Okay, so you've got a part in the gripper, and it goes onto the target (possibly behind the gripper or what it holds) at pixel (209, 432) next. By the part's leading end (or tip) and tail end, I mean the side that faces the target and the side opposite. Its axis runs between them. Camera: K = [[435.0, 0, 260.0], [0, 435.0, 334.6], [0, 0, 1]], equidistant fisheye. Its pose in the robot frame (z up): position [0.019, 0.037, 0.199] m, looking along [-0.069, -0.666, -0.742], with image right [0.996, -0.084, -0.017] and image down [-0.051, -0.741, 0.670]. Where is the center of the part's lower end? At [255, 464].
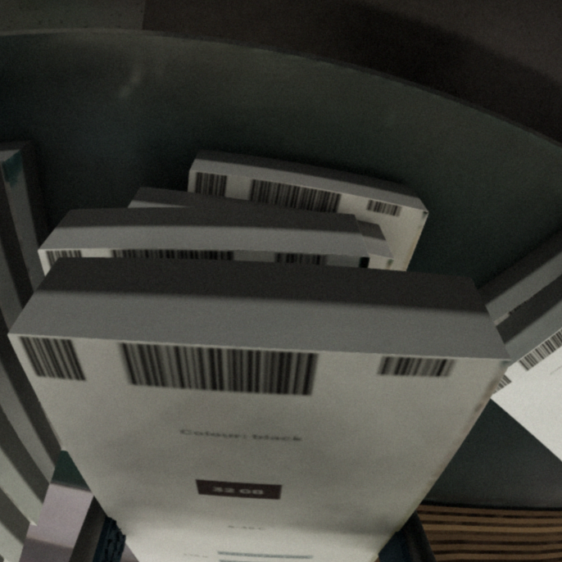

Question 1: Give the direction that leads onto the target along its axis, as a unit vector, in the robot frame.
[0.00, 0.00, -1.00]
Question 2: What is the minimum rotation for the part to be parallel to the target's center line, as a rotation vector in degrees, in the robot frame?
[-1, 2, 0]
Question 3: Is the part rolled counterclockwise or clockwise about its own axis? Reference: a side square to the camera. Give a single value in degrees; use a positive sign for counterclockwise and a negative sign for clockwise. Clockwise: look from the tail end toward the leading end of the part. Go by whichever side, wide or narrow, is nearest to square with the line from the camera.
1
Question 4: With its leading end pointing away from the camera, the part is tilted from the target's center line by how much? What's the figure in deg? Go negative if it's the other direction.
-1
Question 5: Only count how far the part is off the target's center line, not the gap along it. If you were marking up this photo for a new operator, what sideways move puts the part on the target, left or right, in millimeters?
Left, 16.7 mm
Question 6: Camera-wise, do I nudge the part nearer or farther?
farther
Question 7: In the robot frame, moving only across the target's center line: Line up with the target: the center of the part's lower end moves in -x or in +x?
-x
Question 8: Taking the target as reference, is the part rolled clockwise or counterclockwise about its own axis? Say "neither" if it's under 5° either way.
neither
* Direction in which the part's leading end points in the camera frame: [0.05, -0.68, 0.73]
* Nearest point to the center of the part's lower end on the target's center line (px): [204, 476]
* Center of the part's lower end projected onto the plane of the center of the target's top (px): [257, 418]
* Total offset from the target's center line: 1.97 cm
